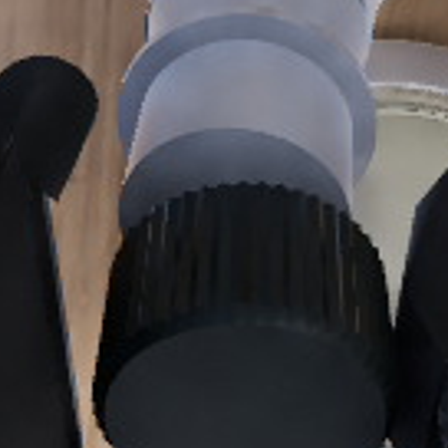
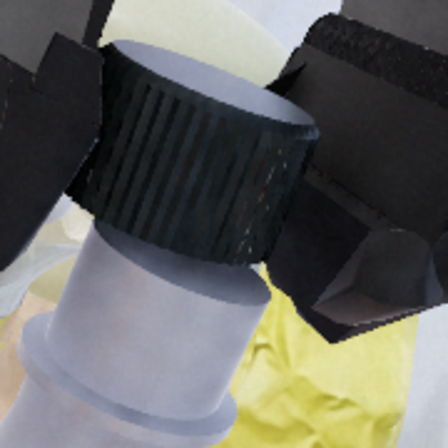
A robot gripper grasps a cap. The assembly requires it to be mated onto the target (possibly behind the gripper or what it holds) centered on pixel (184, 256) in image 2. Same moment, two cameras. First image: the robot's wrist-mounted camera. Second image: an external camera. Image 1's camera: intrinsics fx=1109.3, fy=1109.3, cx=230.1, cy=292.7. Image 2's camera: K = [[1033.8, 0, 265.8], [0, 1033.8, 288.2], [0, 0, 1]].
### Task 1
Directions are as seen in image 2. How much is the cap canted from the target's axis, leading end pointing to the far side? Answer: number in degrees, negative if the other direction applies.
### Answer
1
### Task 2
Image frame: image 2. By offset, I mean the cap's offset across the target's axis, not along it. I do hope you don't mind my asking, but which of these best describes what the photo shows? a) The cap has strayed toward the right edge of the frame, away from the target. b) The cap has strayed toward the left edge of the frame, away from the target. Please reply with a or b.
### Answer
b
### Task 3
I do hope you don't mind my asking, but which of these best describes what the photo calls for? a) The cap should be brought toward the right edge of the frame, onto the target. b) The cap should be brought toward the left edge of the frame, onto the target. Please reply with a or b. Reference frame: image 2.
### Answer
a
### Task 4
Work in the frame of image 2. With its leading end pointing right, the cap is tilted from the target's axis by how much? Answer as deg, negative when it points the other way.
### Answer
3
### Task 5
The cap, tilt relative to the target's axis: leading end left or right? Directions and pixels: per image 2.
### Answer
right
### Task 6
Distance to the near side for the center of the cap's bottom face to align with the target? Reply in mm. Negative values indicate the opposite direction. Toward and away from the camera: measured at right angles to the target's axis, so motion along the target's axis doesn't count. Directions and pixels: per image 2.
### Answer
5.7
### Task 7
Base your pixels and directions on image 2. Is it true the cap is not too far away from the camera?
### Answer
No
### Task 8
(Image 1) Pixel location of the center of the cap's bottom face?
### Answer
(247, 289)
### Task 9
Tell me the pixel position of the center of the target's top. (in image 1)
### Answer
(234, 224)
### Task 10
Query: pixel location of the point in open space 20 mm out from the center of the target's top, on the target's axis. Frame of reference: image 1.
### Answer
(217, 355)
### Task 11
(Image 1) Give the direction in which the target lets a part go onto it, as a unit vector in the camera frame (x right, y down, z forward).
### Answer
[0.08, -0.69, 0.72]
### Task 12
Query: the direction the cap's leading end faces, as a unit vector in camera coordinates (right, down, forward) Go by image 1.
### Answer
[0.03, -0.69, 0.72]
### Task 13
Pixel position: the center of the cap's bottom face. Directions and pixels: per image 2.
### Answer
(165, 213)
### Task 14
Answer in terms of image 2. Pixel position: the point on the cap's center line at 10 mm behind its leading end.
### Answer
(190, 147)
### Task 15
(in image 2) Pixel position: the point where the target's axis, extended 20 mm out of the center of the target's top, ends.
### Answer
(246, 120)
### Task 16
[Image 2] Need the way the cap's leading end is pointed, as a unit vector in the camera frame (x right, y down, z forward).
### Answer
[-0.37, 0.88, 0.30]
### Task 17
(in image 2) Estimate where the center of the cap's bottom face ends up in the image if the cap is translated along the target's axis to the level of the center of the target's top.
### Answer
(157, 231)
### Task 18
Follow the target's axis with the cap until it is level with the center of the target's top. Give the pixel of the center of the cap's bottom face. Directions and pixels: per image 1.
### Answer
(249, 273)
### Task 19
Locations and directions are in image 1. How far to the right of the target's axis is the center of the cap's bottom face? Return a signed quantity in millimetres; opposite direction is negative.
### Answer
2.4
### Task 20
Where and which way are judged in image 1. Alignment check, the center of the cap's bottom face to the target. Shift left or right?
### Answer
left
